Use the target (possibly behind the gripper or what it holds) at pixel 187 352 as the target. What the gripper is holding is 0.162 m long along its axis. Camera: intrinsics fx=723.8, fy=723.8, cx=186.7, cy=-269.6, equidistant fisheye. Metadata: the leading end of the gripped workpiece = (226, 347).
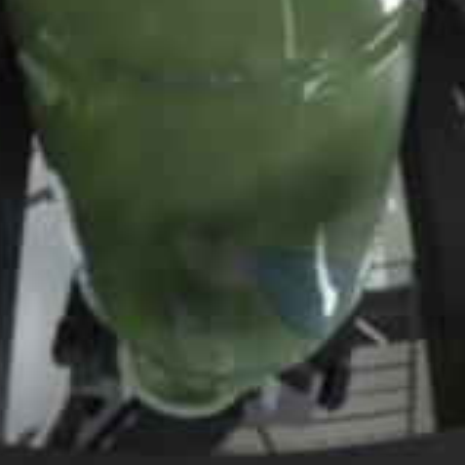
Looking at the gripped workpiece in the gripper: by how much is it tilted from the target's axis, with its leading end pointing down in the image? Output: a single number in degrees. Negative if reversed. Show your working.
Leading end at (226, 347)
50 mm back along its center line: (223, 236)
If it were straight, that would be at (222, 296)
The difference has a component of 63.1 px up in the image
At about 5.14 px/mm, that's 63.1 / 5.14 = 12.3 mm
Its tail end leans asin(12.3 / 50) = 14° that way, so its leading end points down in the image
Final answer: 14
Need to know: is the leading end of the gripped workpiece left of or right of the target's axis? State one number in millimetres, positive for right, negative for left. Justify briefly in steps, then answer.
Leading end at (226, 347), target at (187, 352)
Gap along the axis ≈ 6.0 mm
Pushed straight in, it lands at (227, 351)
Its miss has a component of 40.1 px right
Scale that way ≈ 4.39 px/mm
Offset = 40.1 / 4.39 = 9.1 mm
Final answer: 9.1
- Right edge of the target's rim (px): (249, 350)
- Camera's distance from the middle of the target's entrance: 18.7 cm
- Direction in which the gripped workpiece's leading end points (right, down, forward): [0.05, 0.96, 0.28]
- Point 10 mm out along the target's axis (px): (184, 344)
